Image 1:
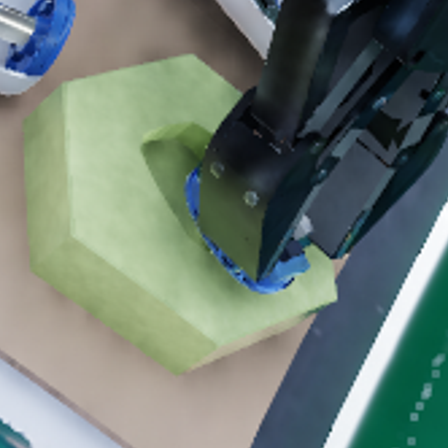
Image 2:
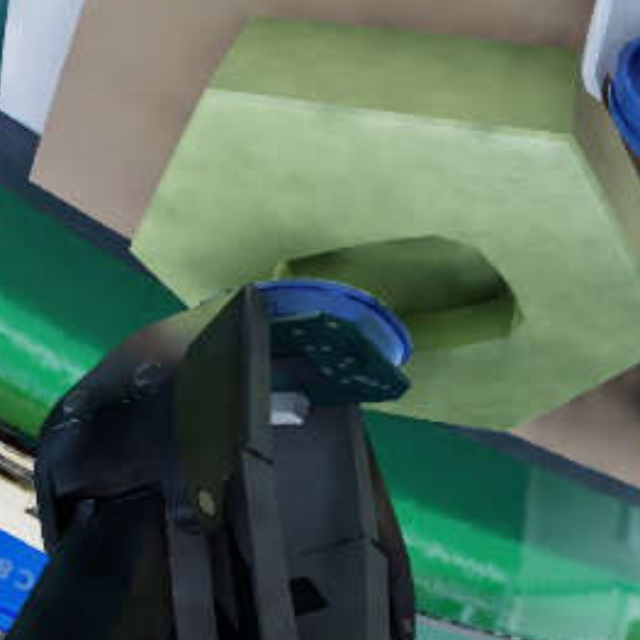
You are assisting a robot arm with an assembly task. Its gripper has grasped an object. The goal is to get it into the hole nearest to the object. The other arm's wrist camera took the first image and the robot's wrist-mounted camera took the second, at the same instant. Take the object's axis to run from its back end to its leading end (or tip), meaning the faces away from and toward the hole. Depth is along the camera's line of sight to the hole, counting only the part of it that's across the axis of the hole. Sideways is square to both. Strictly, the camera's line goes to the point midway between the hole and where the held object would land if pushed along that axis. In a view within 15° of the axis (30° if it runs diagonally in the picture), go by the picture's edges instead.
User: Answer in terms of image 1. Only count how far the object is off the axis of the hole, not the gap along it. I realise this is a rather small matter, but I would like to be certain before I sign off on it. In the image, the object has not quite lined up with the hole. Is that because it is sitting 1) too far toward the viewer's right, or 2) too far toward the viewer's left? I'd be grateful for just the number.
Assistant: 1

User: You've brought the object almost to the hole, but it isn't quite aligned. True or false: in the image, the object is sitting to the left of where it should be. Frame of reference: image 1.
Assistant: False

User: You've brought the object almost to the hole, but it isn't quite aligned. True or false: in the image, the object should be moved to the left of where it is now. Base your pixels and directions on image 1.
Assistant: True

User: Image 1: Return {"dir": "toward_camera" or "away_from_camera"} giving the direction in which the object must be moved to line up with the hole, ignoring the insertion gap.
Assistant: {"dir": "away_from_camera"}

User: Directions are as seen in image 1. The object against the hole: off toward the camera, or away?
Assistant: toward the camera

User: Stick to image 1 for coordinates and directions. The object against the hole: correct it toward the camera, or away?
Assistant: away
